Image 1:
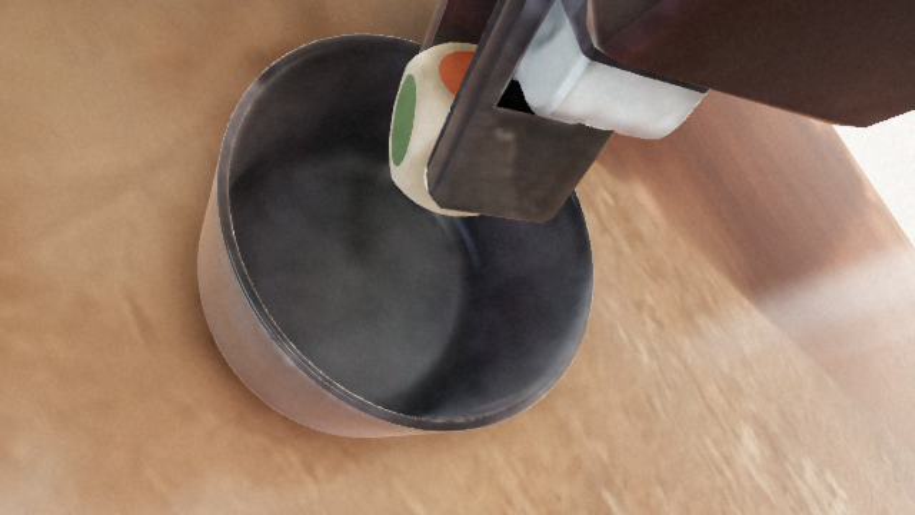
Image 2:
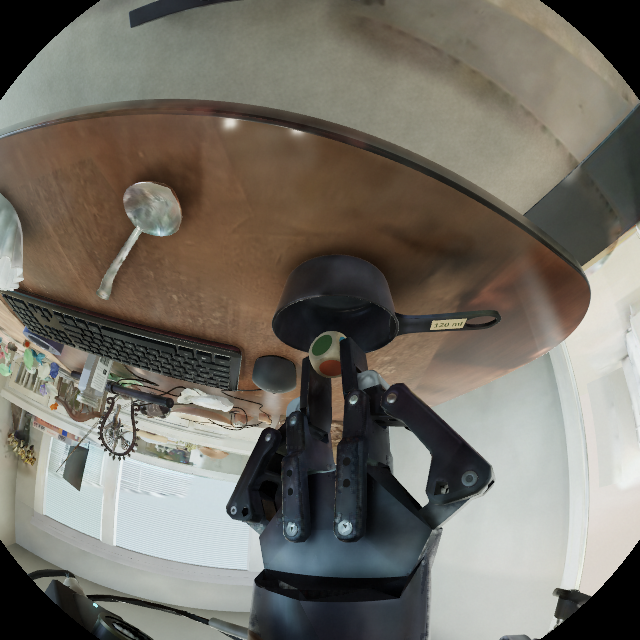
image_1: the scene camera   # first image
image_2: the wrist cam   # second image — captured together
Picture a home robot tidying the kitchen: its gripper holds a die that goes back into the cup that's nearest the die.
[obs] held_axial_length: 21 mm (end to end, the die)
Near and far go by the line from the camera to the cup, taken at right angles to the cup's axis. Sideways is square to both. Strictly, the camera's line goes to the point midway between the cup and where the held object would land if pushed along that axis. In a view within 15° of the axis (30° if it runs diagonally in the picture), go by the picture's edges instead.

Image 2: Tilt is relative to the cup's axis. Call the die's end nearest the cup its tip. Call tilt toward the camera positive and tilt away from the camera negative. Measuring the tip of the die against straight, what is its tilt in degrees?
-18°
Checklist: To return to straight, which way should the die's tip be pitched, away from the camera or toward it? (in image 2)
The tip should be pitched 18° toward the camera.
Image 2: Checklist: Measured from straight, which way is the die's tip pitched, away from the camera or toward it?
The tip is pitched 18° away from the camera.
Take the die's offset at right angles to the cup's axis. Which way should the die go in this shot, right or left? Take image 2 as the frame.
It should go right.
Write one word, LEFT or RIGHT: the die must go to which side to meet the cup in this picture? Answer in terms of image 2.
RIGHT
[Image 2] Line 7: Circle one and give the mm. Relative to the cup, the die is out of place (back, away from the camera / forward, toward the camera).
Forward, toward the camera, 4.1 mm
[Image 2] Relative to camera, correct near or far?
Far
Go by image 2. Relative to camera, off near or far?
Near
